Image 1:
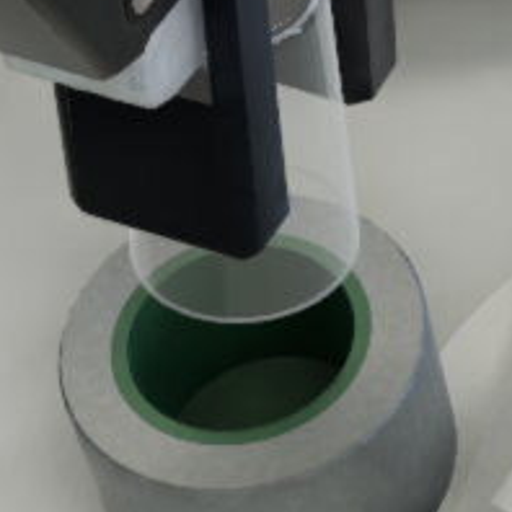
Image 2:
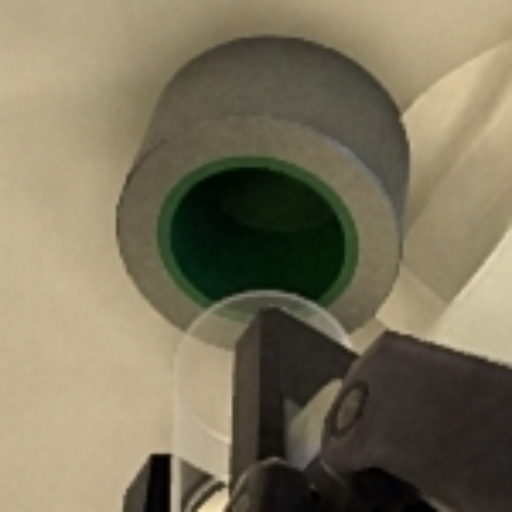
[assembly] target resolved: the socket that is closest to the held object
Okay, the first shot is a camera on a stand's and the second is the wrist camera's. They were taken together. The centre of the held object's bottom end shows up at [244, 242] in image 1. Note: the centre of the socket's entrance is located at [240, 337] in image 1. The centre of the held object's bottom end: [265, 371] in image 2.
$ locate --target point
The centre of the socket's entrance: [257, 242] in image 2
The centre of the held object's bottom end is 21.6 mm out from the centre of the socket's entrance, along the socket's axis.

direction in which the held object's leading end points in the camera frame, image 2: [-0.02, -0.31, 0.95]
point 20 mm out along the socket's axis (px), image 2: [235, 331]
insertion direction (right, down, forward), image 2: [0.11, -0.43, 0.89]
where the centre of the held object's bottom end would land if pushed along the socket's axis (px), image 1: [281, 365]
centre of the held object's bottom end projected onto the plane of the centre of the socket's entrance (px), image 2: [285, 273]
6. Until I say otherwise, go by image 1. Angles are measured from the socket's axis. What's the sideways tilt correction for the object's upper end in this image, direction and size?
Left, 8°
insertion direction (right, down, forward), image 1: [0.24, 0.59, 0.78]
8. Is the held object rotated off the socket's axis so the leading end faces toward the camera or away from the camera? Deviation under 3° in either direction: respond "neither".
toward
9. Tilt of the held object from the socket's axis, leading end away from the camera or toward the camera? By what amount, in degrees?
toward, 7°
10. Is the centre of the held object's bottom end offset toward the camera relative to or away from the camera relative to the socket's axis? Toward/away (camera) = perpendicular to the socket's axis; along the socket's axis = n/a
toward
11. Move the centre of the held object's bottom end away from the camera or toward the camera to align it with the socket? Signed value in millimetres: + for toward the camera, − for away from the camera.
-5.4
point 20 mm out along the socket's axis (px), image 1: [204, 224]
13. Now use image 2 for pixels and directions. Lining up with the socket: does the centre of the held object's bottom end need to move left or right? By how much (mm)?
left, 4.9 mm
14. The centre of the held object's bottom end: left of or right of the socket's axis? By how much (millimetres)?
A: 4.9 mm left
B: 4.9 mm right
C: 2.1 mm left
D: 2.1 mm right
B
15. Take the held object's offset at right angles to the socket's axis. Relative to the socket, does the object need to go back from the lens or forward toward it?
Forward toward the lens, 4.1 mm.
